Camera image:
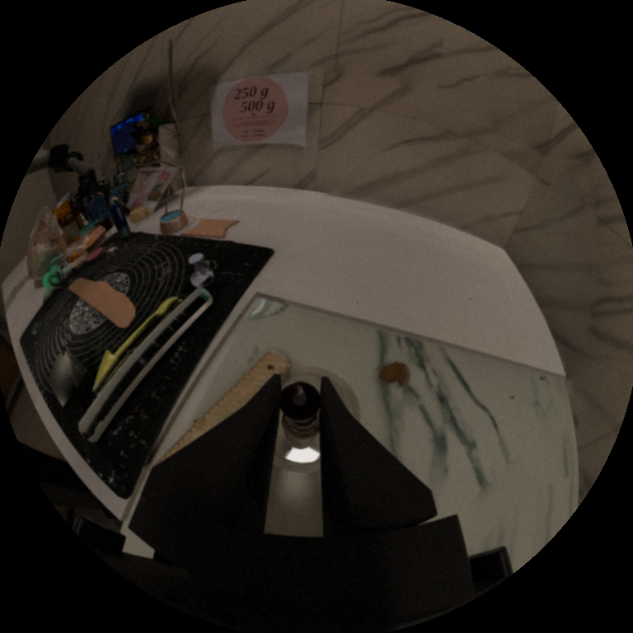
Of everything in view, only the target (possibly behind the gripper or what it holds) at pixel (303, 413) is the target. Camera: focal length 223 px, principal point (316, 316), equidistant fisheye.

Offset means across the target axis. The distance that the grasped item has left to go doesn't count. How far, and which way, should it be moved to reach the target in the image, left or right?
1.9 mm right
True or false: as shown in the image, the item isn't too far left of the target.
False
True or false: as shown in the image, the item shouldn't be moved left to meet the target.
True
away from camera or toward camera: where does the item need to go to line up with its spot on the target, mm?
toward camera, 4.0 mm
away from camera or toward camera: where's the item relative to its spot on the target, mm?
away from camera, 4.0 mm
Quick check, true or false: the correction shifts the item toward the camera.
True
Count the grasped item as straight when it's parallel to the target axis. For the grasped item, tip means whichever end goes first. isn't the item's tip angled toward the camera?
no
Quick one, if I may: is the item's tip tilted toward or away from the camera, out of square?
Away
